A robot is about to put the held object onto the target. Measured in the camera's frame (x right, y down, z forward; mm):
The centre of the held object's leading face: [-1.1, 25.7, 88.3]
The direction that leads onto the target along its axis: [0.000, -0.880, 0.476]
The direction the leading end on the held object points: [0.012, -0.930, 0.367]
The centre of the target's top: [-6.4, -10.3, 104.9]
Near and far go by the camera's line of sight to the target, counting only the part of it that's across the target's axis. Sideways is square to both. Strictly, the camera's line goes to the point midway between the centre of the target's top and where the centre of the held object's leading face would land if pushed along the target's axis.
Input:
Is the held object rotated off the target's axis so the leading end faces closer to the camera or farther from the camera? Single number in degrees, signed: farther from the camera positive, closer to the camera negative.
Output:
-7
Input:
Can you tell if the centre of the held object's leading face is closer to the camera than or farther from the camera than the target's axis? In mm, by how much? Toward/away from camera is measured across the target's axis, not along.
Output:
farther, 2 mm
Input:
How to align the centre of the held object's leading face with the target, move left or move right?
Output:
left
